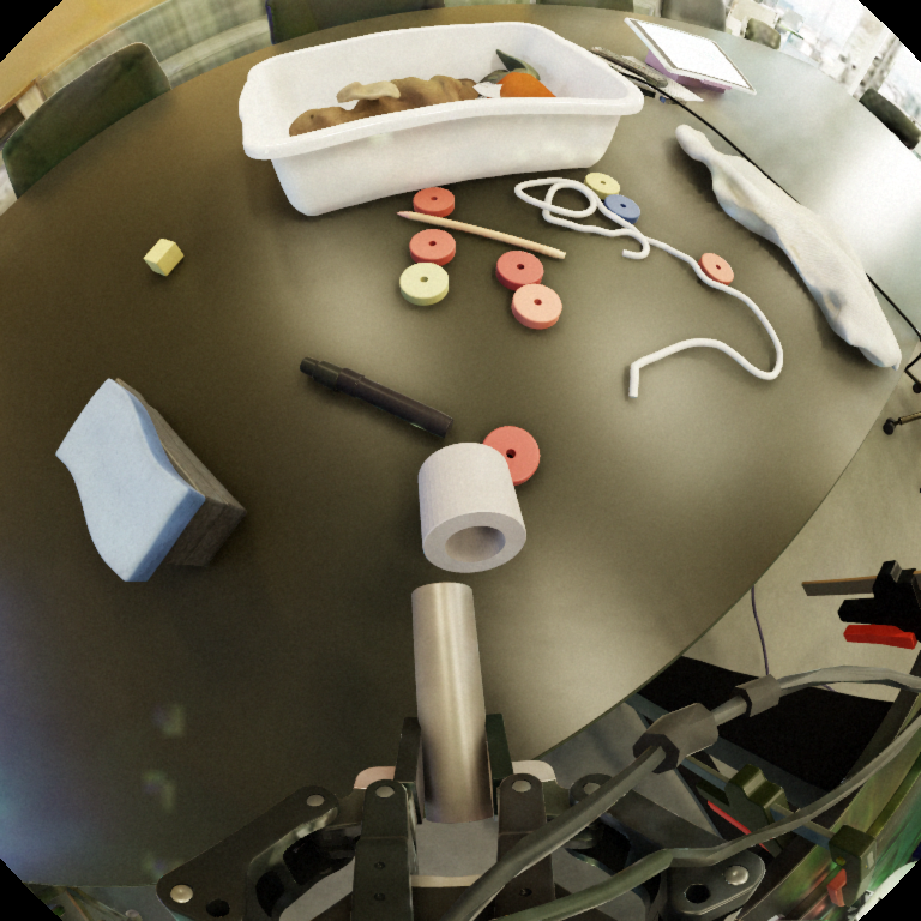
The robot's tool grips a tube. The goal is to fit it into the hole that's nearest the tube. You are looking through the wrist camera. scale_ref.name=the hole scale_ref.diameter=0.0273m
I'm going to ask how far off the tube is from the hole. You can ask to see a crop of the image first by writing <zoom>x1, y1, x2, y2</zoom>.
<zoom>150, 430, 580, 860</zoom>
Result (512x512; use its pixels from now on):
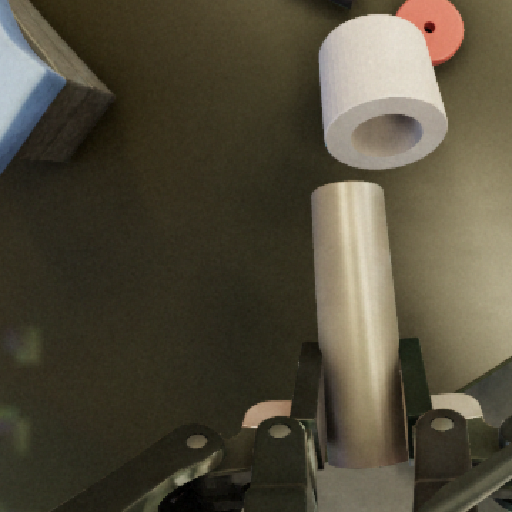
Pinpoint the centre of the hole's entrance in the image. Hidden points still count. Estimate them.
(387, 136)
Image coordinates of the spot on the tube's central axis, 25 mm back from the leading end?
(352, 265)
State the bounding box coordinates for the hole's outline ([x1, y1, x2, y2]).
[350, 113, 423, 157]
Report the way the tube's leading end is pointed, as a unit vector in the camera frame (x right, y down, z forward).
[-0.09, -0.78, 0.62]
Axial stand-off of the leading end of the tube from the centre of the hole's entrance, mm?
23.8 mm
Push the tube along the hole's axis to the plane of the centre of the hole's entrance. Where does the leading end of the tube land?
(341, 137)
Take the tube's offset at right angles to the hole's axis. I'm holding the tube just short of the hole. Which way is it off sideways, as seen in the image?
Left.
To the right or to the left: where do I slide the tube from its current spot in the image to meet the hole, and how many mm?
To the right, 16.7 mm
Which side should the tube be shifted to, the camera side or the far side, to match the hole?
The far side, 3.3 mm.
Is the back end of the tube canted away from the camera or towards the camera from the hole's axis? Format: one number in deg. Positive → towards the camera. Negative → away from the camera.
-9
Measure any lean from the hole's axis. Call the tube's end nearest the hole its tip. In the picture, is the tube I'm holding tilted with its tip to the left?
No
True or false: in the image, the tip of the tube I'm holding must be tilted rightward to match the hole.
False
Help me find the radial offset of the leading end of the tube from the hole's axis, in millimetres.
17.0
